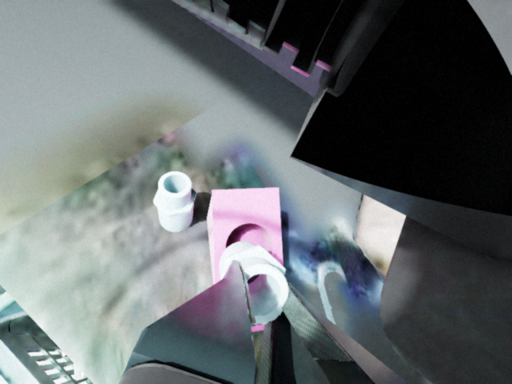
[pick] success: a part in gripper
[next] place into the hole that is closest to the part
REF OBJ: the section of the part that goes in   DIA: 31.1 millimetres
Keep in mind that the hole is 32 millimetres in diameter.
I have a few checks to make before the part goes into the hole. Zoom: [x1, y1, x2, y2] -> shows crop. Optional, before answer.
[180, 190, 320, 330]
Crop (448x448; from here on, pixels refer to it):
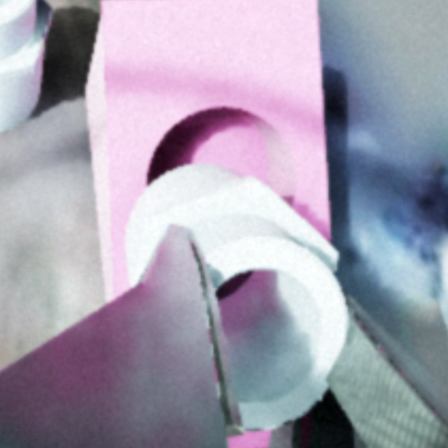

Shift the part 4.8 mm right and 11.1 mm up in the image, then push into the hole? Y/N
Yes. It's already straight, so go ahead.

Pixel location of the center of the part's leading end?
[200, 239]

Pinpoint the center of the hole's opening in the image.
[222, 183]

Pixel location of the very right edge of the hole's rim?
[296, 181]

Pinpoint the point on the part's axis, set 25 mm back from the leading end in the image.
[219, 268]

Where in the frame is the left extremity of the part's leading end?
[124, 242]

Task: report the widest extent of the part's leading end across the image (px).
155

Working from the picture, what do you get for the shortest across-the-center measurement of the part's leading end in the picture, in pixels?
146

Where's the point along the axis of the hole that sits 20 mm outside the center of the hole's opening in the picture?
[238, 199]

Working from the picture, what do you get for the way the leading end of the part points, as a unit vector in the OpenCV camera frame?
[-0.18, 0.08, 0.98]

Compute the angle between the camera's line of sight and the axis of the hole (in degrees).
12

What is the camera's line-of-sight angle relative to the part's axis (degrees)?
14

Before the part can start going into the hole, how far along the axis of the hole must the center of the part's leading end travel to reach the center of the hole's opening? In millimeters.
Can't tell exactly from nearly end-on: roughly 0 to 5 mm. A side view would help.

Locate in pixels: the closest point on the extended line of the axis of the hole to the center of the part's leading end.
[223, 184]

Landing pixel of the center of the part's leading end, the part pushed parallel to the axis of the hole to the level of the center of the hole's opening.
[199, 237]
